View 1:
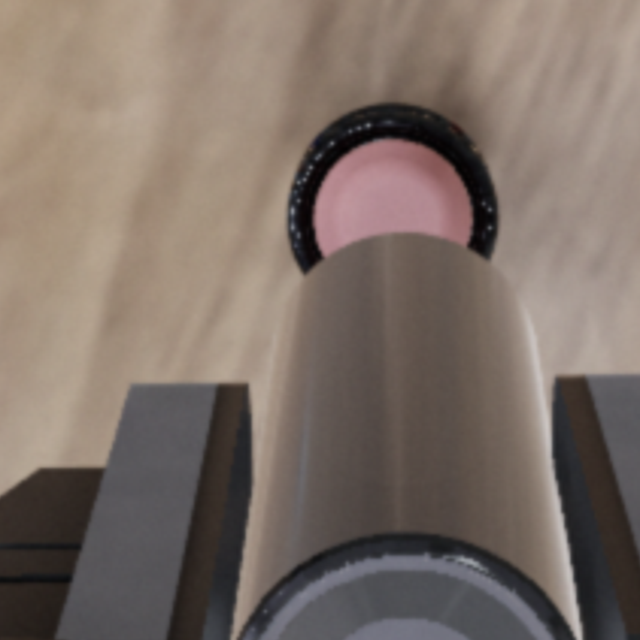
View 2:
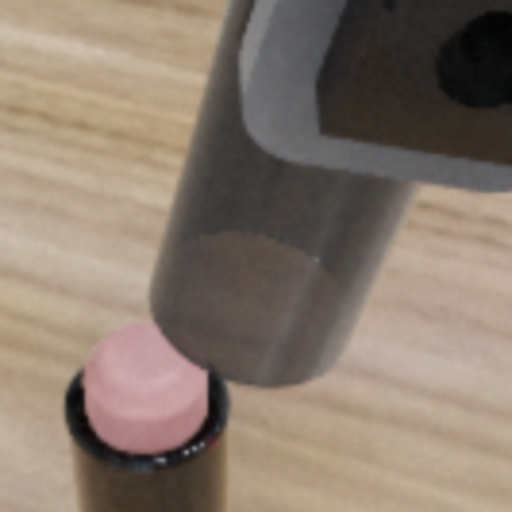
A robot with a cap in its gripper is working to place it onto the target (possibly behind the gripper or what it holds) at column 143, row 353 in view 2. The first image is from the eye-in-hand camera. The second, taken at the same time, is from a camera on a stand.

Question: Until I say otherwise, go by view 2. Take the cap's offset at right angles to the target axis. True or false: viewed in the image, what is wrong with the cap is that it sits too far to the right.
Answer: True
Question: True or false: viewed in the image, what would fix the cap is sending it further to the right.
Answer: False
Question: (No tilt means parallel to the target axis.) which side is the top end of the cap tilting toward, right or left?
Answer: right
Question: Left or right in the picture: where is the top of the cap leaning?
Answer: Right
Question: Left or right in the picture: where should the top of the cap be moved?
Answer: Left
